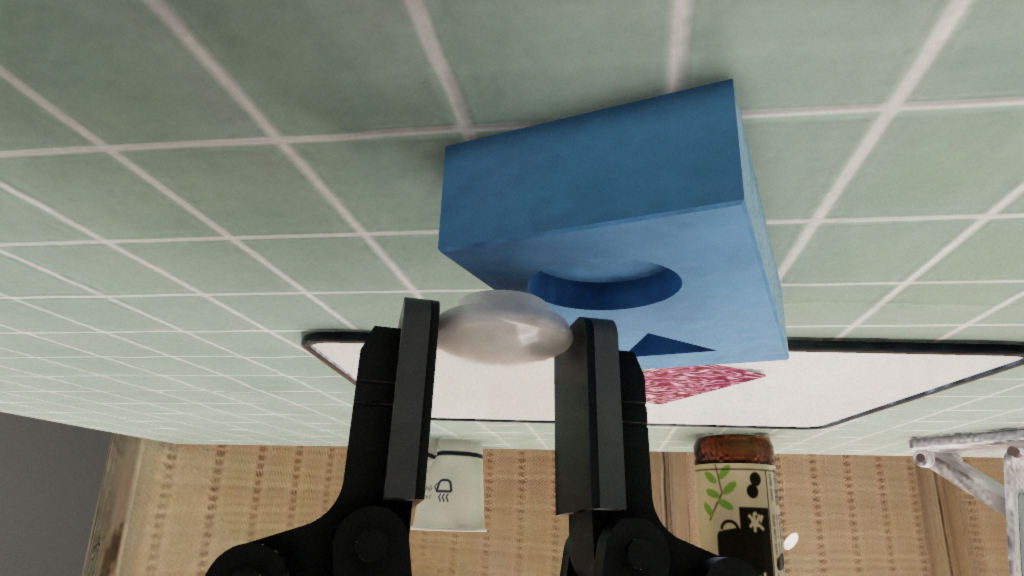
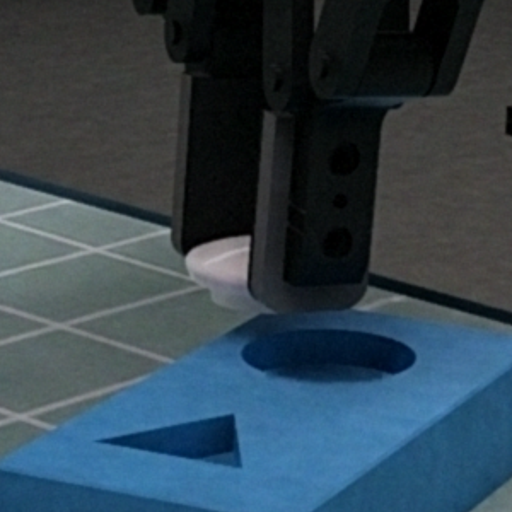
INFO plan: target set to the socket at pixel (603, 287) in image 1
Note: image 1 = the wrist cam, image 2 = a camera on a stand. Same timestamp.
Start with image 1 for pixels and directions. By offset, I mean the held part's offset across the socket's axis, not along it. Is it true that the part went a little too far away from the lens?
No

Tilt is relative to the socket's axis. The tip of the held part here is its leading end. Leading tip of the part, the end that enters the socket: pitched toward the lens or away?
Away

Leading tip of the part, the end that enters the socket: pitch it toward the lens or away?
Toward the lens

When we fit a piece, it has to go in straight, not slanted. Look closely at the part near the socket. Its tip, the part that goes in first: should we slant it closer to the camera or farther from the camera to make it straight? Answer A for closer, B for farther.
A

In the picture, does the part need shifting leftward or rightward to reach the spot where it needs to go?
It needs shifting rightward.

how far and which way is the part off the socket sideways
21.6 mm left

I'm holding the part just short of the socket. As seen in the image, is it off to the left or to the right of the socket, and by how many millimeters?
To the left, 21.6 mm
